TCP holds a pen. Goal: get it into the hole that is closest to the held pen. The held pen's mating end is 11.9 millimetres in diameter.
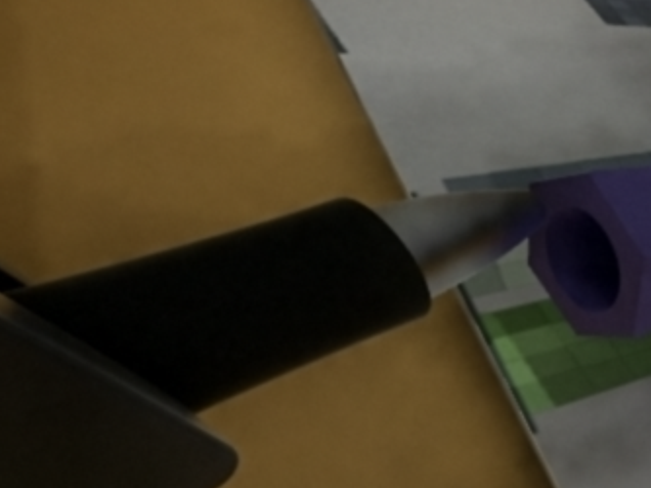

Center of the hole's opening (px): (581, 261)
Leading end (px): (536, 205)
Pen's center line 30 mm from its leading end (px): (215, 320)
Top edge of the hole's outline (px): (564, 206)
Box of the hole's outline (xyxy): [545, 206, 620, 312]
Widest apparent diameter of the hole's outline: 113 px
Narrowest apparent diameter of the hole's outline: 65 px
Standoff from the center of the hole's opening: 3.3 mm
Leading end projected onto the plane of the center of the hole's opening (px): (561, 202)

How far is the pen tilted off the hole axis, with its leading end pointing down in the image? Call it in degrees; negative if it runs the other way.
-11
